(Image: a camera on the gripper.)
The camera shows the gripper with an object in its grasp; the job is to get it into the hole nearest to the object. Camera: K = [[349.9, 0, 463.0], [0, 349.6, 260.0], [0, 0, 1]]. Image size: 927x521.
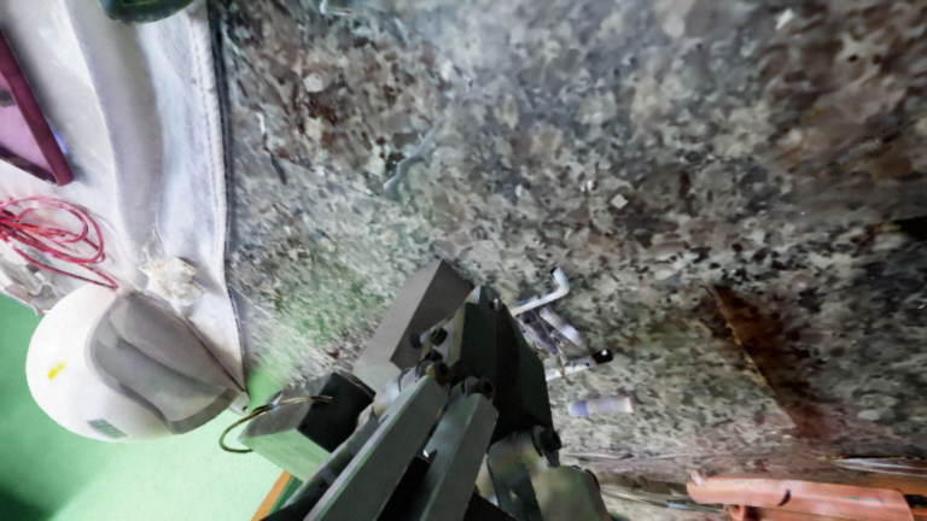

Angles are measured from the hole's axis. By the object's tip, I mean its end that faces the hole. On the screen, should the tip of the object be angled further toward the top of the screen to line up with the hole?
Yes
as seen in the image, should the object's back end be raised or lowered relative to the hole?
it should be lowered.
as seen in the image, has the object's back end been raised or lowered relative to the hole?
it's been raised.
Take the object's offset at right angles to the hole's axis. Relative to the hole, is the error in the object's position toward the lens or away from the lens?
Away from the lens
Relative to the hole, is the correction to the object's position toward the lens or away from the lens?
Toward the lens
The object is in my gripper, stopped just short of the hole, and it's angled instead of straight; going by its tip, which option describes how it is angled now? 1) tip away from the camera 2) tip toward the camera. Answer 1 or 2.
1
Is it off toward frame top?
No
